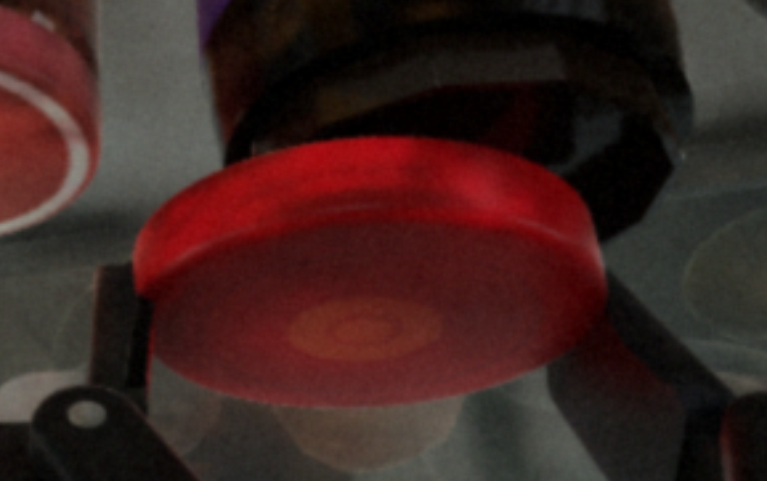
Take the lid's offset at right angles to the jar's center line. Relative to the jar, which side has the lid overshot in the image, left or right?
Left

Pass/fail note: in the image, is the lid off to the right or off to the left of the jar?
Off to the left

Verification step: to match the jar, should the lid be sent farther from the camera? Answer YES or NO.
NO

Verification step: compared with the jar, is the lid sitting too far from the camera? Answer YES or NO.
YES
